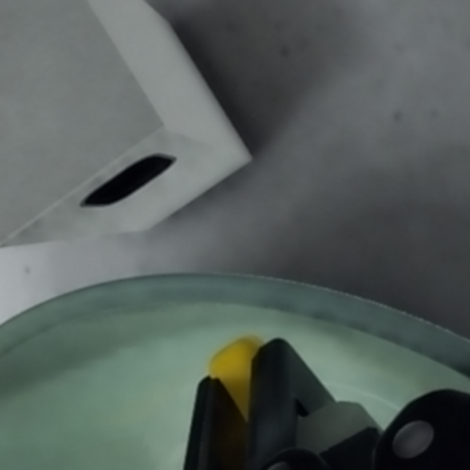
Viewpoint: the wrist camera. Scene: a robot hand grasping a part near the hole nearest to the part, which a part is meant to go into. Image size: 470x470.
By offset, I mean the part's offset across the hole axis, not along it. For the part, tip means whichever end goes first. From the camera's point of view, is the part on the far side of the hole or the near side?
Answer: The far side

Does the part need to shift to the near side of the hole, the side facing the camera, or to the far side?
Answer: near

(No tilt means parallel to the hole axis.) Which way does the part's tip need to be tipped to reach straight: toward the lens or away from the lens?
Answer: Toward the lens, by 6.9°.

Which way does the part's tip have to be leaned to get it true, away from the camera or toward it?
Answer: Toward
